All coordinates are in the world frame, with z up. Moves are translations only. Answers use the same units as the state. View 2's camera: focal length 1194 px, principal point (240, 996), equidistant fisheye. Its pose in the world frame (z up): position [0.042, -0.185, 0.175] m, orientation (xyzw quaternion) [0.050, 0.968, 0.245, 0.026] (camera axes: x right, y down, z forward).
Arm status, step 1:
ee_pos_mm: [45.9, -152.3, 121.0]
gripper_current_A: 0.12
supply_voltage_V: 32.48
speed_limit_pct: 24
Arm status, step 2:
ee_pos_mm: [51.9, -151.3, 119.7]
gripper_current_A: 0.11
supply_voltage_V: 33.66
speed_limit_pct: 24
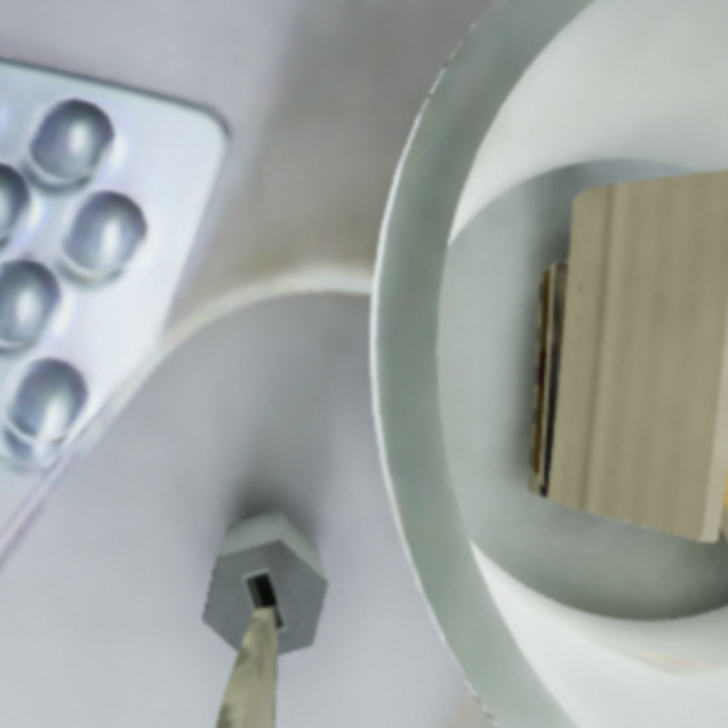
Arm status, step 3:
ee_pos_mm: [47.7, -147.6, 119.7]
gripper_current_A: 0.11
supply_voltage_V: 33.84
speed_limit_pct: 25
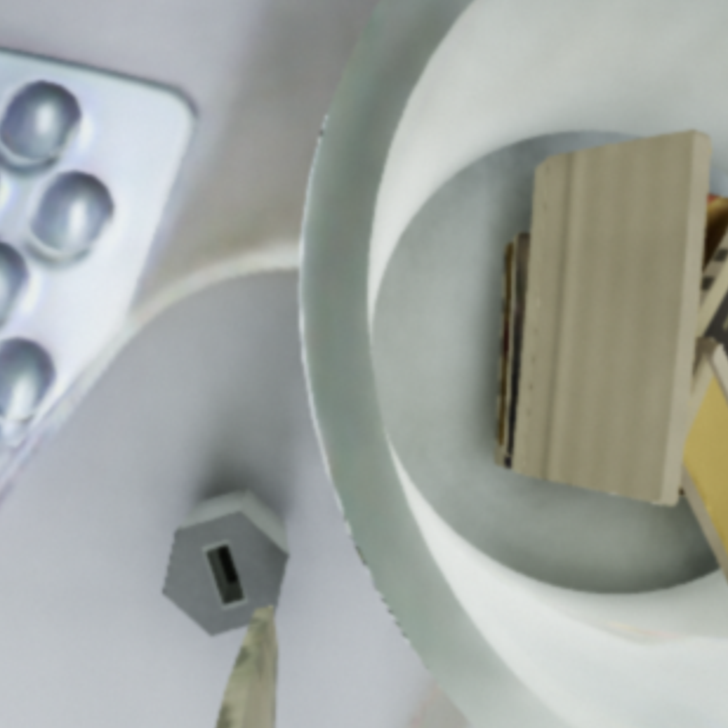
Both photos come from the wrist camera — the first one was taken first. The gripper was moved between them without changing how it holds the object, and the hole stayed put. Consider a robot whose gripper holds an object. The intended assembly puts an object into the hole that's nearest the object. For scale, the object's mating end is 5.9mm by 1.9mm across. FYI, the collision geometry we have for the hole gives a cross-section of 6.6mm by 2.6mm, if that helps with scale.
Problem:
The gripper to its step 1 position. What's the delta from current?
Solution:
[-1.8, -4.7, 1.3]

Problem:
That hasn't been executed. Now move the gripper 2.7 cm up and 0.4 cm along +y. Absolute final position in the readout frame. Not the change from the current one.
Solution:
[47.7, -143.6, 146.7]

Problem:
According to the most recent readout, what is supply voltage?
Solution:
33.84 V
